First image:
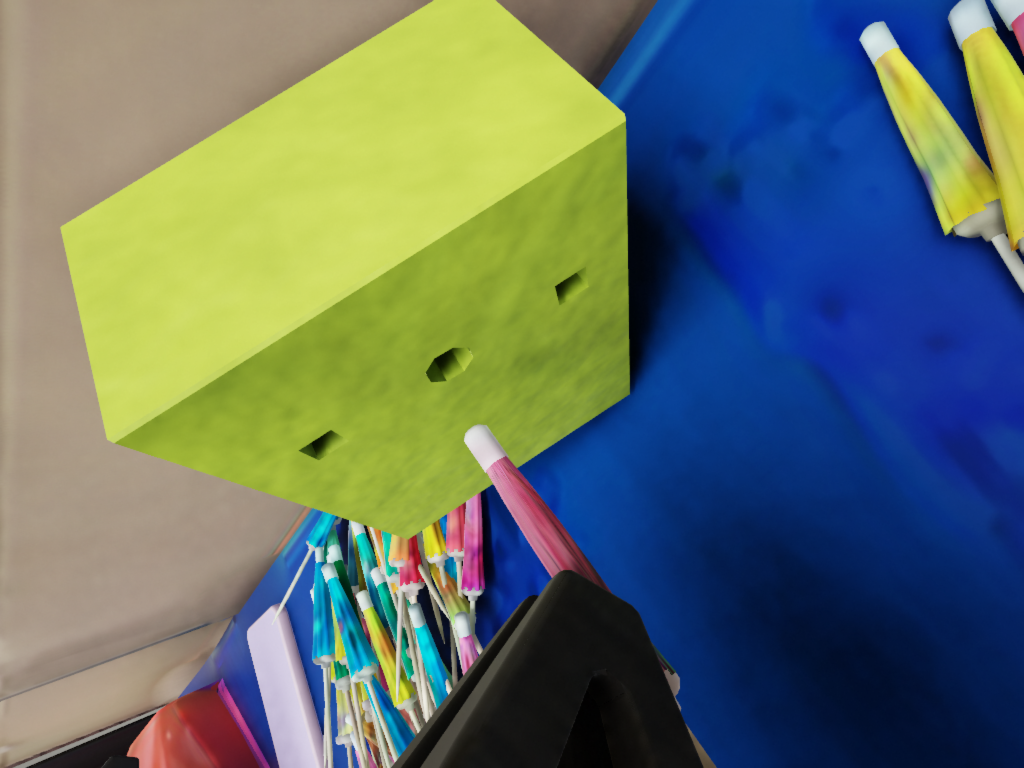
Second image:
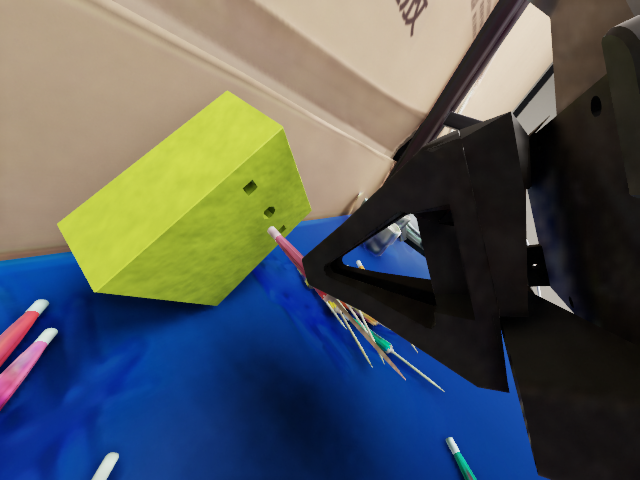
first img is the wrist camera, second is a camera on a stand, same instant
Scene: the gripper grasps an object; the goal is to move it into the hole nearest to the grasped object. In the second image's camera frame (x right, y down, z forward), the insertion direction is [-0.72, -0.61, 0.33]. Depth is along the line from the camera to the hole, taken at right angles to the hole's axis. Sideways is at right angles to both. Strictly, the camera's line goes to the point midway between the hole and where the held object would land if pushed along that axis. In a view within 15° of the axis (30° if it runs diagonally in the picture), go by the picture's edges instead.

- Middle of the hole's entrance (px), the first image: x=449, y=365
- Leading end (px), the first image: x=472, y=429
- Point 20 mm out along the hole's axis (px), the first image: x=504, y=452
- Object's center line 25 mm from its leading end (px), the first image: x=551, y=543
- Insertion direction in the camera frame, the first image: [-0.51, -0.75, 0.44]
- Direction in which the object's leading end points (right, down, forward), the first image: [-0.57, -0.75, 0.35]
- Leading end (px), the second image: x=269, y=228
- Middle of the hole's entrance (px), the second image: x=269, y=212
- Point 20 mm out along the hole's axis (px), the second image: x=290, y=231
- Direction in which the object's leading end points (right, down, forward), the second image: [-0.67, -0.68, 0.29]
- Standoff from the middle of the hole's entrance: 10.2 mm
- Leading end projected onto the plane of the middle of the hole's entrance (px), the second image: x=258, y=218
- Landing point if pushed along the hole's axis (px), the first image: x=447, y=388
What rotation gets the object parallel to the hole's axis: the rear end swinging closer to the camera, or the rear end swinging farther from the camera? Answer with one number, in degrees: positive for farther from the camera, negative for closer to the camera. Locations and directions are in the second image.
-3
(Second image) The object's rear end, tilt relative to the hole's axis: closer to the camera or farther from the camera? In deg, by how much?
Farther, 3 degrees
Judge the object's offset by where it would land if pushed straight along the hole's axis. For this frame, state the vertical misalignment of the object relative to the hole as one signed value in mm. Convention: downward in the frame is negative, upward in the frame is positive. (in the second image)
-6.7 mm
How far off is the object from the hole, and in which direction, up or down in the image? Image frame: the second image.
6.7 mm down
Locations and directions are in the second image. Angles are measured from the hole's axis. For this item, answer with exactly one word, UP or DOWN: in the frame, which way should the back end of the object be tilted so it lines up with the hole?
UP
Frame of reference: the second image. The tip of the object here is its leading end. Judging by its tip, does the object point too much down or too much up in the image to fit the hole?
up
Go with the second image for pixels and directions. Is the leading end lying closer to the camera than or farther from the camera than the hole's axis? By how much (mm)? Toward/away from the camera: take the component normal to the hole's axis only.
Closer, 3.6 mm
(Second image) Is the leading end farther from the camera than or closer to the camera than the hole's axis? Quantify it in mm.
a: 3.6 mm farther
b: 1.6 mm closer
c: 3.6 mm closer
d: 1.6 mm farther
c
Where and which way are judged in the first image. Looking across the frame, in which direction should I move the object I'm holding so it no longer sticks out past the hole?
To the right.
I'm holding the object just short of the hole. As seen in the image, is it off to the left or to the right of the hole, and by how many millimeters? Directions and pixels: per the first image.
To the left, 2.6 mm
